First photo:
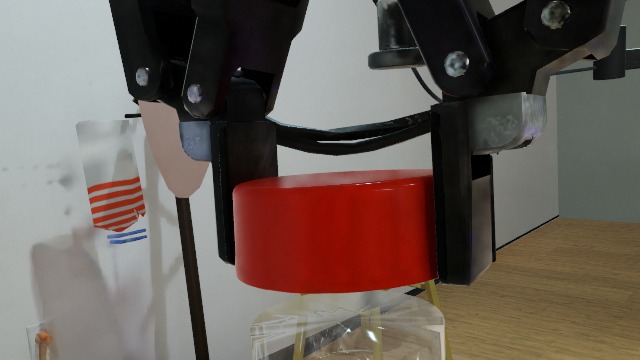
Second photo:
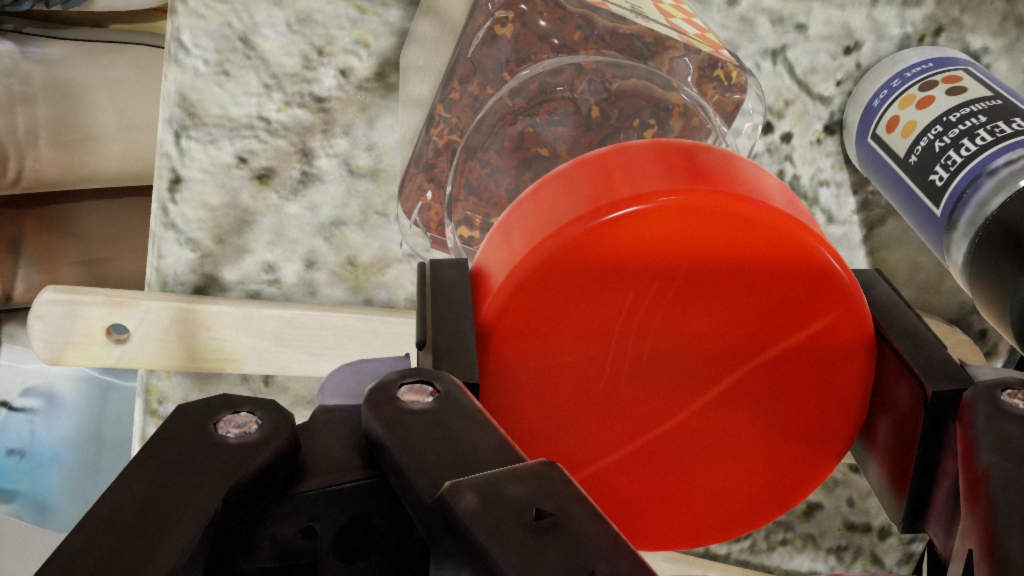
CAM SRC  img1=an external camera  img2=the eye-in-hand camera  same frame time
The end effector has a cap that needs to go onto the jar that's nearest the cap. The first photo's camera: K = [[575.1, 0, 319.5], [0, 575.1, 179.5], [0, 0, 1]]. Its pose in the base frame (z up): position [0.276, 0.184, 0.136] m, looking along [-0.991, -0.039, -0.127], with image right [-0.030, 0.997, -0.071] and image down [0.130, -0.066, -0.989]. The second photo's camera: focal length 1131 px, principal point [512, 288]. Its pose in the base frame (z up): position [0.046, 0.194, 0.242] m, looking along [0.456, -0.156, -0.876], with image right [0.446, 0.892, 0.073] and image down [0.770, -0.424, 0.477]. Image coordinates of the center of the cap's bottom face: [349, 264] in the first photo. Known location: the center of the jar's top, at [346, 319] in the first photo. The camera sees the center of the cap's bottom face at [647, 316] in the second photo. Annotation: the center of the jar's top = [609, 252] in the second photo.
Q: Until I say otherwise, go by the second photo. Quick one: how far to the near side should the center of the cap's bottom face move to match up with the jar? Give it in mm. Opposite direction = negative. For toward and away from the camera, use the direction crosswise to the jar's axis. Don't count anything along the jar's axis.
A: +3.9
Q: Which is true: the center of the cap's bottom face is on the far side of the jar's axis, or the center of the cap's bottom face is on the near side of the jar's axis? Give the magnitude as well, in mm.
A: Far side, 3.9 mm
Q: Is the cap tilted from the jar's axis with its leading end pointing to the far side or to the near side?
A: Far side
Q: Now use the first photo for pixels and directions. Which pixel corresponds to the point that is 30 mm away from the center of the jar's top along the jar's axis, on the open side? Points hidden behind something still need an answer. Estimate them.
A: [338, 205]
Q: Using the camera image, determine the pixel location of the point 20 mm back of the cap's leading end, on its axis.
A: [344, 184]
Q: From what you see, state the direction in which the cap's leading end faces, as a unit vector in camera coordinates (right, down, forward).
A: [0.06, 1.00, 0.06]
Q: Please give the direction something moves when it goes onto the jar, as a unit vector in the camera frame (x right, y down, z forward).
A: [0.07, 0.99, 0.13]
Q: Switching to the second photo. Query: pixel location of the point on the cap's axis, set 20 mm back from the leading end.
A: [670, 383]
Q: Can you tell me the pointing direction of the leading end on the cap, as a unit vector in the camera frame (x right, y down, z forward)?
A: [-0.05, -0.42, 0.91]
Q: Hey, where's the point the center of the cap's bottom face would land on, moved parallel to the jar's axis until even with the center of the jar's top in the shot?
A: [629, 268]
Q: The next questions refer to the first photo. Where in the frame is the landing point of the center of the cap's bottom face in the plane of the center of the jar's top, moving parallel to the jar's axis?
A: [353, 325]
